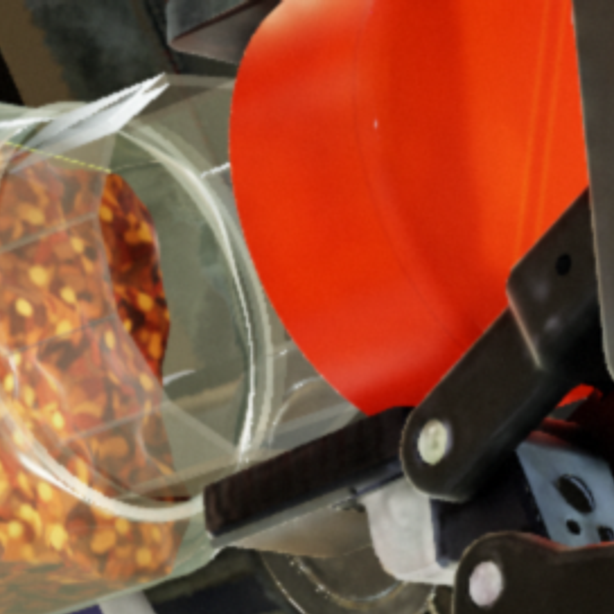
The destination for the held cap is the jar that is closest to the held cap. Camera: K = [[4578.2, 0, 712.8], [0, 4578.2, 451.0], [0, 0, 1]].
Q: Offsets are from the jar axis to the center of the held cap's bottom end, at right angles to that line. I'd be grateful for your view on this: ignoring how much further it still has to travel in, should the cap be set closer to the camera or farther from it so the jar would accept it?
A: farther
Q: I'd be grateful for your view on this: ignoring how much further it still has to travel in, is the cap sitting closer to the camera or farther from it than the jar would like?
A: closer
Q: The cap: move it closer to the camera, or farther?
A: Farther
